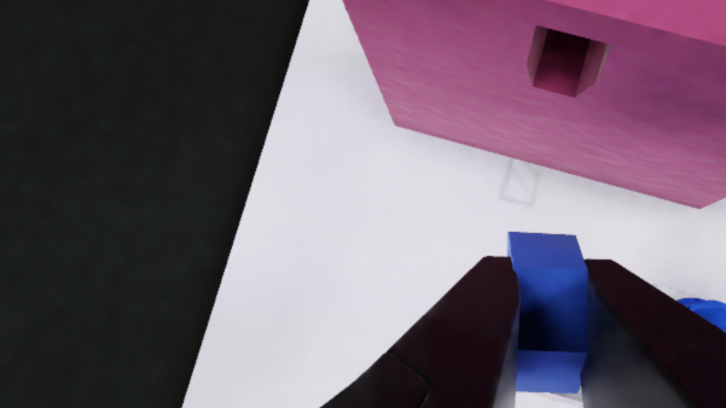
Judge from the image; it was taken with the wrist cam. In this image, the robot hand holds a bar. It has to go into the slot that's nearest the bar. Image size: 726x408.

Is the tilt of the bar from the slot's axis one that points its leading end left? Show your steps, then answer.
Leading end at (542,231)
20 mm back along its center line: (542,381)
If it were straight, that would be at (503,375)
The difference has a component of 39.4 px right
At about 7.64 px/mm, that's 39.4 / 7.64 = 5.2 mm
Its tail end leans asin(5.2 / 20) = 15° that way, so its leading end points left
So: Yes
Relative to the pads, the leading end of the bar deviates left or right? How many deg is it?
0°
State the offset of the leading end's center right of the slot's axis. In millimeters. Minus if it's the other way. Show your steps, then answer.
Leading end at (542,231), slot at (563,67)
Gap along the axis ≈ 22.4 mm
Pushed straight in, it lands at (583,78)
Its miss has a component of 22.5 px right
Scale that way ≈ 7.25 px/mm
Offset = 22.5 / 7.25 = 3.1 mm
So: 3.1
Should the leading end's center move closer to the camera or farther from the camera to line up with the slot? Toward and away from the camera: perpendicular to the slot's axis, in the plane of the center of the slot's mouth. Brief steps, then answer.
Leading end at (542,231), slot at (563,67)
Gap along the axis ≈ 22.4 mm
Pushed straight in, it lands at (583,78)
Its miss has a component of 5.9 px farther from the camera
Scale that way ≈ 2.17 px/mm
Offset = 5.9 / 2.17 = 2.7 mm
So: Closer
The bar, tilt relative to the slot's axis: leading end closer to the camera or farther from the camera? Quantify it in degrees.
1° farther
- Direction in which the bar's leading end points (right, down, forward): [0.02, -0.98, 0.19]
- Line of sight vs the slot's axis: 72°
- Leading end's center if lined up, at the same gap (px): (520,222)
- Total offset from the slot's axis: 4.1 mm
